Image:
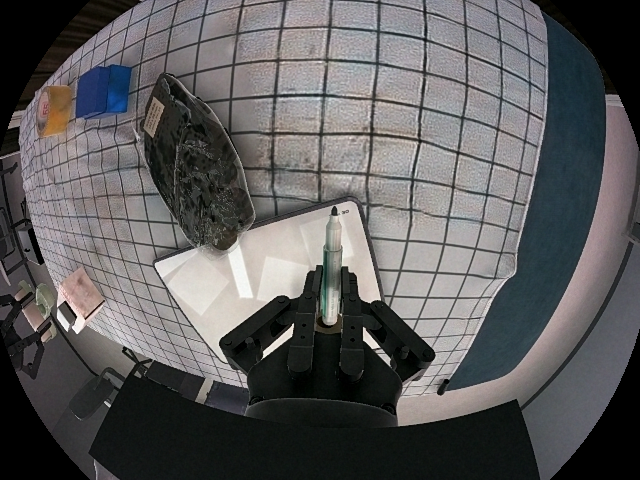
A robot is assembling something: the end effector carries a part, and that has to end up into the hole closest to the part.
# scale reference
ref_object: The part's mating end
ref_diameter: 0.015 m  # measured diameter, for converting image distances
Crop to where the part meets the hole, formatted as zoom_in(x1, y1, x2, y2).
zoom_in(290, 240, 390, 340)
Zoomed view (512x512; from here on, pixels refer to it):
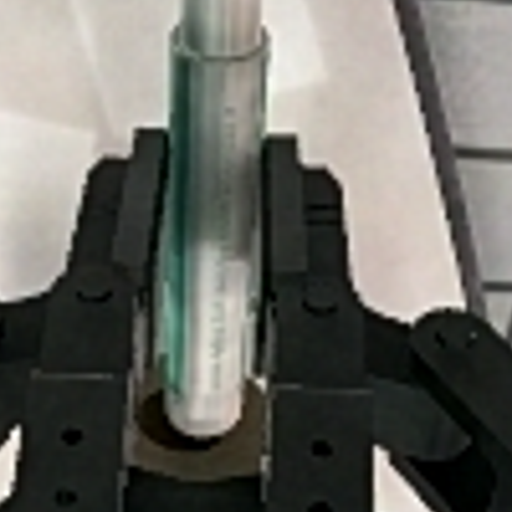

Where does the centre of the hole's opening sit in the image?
(183, 419)

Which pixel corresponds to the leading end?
(203, 410)

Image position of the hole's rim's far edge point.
(189, 387)

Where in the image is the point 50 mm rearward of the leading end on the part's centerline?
(212, 226)

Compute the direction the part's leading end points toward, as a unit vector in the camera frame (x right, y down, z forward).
[0.00, 0.86, 0.51]

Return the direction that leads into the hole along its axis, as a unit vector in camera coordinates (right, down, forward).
[-0.09, 0.90, 0.42]

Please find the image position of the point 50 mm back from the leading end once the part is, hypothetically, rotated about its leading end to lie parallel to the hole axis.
(235, 209)

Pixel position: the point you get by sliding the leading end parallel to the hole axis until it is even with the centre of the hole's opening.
(202, 414)

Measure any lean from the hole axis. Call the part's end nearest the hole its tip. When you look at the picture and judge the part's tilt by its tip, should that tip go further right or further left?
The tip should go further left.

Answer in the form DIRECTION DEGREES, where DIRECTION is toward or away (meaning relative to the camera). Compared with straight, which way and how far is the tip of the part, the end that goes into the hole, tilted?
away 6

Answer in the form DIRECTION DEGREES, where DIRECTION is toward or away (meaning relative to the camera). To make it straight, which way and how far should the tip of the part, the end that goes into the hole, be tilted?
toward 6

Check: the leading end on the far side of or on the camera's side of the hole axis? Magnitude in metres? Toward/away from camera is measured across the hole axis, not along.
far side, 0.002 m

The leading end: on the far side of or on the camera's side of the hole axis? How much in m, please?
far side, 0.002 m
